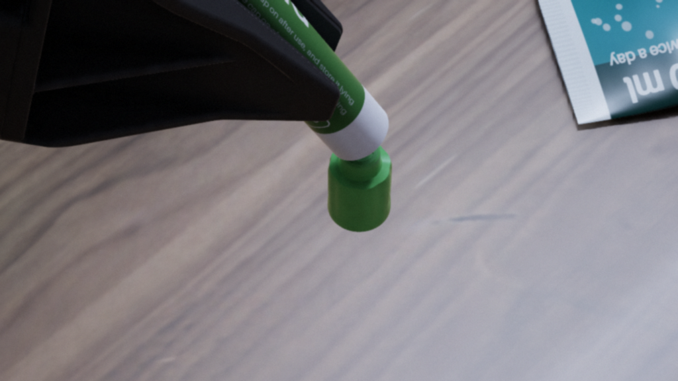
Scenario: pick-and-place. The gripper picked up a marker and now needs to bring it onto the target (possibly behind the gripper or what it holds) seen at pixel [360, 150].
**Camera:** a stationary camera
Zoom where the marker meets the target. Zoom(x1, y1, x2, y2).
zoom(320, 100, 430, 210)
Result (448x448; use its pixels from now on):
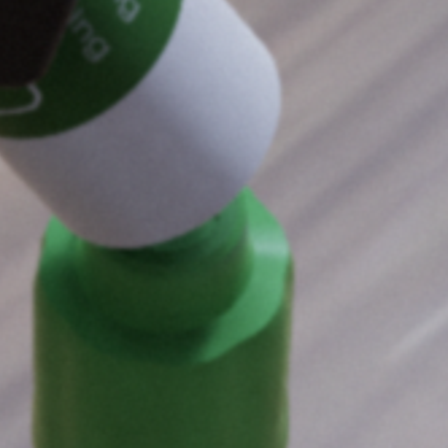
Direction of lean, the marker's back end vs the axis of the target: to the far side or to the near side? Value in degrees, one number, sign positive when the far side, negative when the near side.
0
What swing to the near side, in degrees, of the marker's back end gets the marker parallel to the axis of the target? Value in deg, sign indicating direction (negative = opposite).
0
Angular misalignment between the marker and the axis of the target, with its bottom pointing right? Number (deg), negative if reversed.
28
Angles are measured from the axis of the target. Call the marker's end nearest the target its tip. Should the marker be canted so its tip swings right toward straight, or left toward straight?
Left
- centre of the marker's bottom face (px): (165, 137)
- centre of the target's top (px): (165, 204)
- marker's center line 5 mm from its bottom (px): (128, 96)
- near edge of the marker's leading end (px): (161, 248)
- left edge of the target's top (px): (82, 202)
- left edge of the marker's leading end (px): (46, 170)
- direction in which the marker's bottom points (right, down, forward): [0.47, 0.50, 0.73]
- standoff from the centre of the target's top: 7.7 mm
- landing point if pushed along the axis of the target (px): (163, 205)
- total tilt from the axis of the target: 28°
